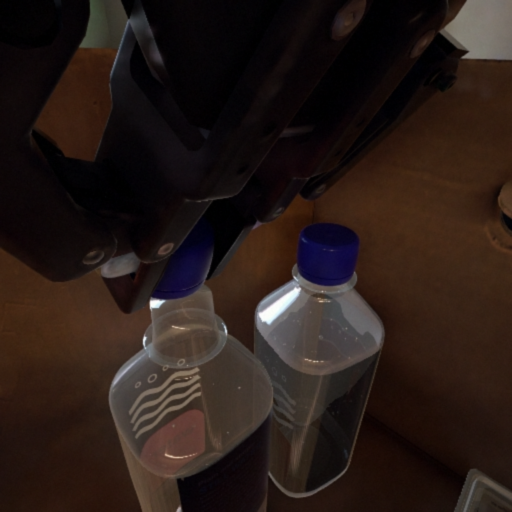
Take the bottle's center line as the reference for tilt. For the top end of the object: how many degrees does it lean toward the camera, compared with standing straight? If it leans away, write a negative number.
+10°

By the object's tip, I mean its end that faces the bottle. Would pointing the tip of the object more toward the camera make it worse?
No

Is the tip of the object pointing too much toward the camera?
No

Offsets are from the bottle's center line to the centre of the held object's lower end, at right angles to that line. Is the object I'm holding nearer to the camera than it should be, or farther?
It's farther than it should be.

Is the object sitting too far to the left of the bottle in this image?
Yes

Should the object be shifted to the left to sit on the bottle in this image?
No

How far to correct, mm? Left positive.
-4.2 mm

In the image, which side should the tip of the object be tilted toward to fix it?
Right

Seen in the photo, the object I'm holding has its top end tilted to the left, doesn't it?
No

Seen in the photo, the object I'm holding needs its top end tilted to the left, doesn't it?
Yes
